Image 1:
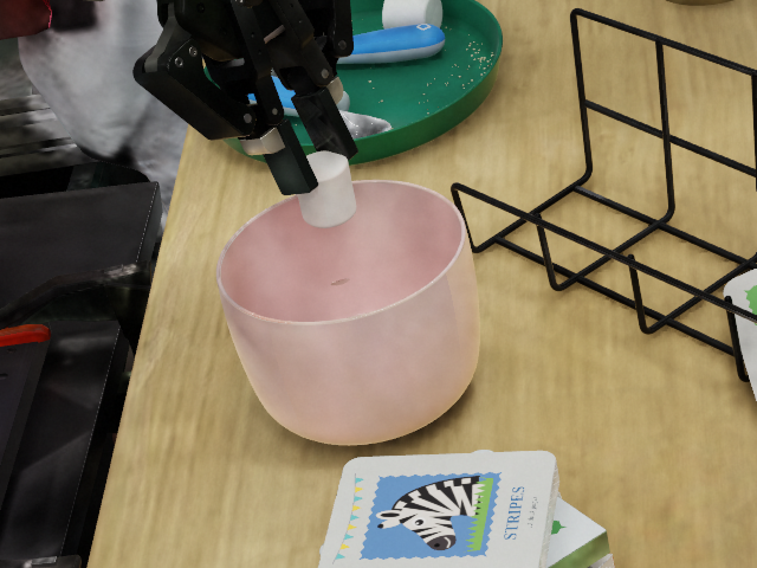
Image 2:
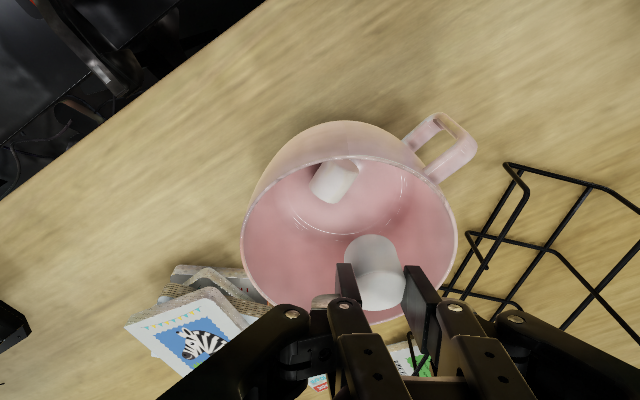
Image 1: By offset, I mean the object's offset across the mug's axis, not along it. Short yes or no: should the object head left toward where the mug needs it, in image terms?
No
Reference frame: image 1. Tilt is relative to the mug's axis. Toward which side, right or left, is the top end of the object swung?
right
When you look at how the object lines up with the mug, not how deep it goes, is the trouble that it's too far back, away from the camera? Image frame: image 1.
Yes
